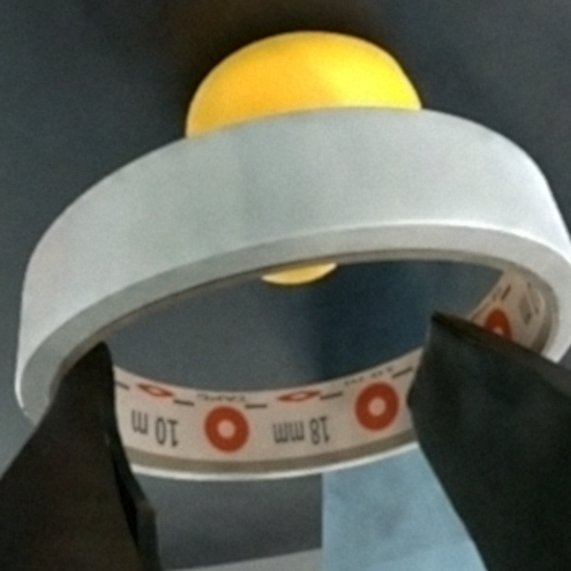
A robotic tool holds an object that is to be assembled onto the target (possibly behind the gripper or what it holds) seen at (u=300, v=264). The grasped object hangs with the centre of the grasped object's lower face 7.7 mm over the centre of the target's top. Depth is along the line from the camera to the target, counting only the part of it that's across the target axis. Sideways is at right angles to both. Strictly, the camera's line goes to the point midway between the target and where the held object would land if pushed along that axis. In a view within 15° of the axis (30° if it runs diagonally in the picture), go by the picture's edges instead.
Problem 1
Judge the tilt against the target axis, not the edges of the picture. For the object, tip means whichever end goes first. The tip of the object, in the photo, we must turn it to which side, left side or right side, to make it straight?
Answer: left
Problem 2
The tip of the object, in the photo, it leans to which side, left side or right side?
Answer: right
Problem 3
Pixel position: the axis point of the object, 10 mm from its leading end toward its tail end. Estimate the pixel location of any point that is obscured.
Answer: (302, 350)
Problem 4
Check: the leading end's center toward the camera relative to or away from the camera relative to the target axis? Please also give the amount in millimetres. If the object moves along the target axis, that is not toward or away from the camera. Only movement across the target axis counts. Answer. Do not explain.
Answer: 2 mm toward
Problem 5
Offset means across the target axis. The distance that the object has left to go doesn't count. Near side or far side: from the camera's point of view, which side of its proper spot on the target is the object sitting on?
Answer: Near side
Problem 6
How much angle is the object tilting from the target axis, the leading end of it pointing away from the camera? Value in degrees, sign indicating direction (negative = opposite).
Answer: -3
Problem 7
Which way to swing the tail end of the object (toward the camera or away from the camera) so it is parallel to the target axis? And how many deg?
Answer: 3° toward
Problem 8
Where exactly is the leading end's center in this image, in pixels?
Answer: (294, 296)
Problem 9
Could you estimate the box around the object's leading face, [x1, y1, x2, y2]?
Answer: [25, 98, 550, 403]
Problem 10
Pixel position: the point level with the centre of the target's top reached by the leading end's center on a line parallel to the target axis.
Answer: (286, 259)
